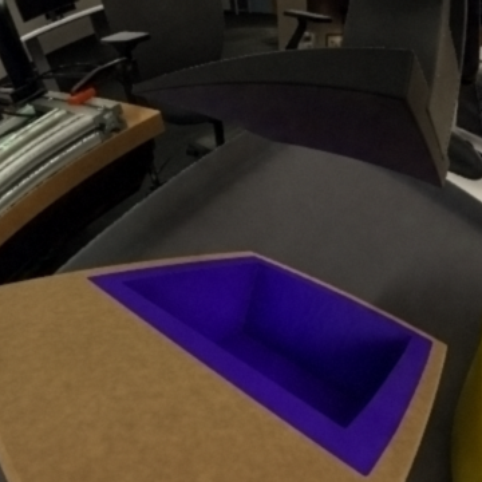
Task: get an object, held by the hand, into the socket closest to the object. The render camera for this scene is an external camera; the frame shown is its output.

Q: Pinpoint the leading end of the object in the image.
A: x=306, y=128

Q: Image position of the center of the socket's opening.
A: x=285, y=309

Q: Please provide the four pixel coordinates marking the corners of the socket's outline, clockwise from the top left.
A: x=120, y=282, x=258, y=262, x=413, y=337, x=347, y=430

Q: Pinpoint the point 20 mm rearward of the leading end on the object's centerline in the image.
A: x=322, y=58

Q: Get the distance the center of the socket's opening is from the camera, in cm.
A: 8.6 cm

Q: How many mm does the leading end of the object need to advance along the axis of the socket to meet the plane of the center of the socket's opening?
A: 46.5 mm

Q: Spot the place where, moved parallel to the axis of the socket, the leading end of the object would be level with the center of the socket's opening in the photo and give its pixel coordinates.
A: x=264, y=303

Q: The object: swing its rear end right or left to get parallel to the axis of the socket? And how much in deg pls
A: Left, 2°

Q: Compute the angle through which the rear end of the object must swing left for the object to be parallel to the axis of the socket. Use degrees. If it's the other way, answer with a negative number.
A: +2

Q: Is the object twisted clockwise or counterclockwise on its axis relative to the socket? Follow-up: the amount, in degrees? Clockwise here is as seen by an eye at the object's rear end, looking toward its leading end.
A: Clockwise, 1°

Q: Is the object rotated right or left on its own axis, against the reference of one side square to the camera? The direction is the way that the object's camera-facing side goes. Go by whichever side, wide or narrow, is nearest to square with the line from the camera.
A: Left

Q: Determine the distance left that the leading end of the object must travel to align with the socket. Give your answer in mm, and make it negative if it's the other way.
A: -5.8
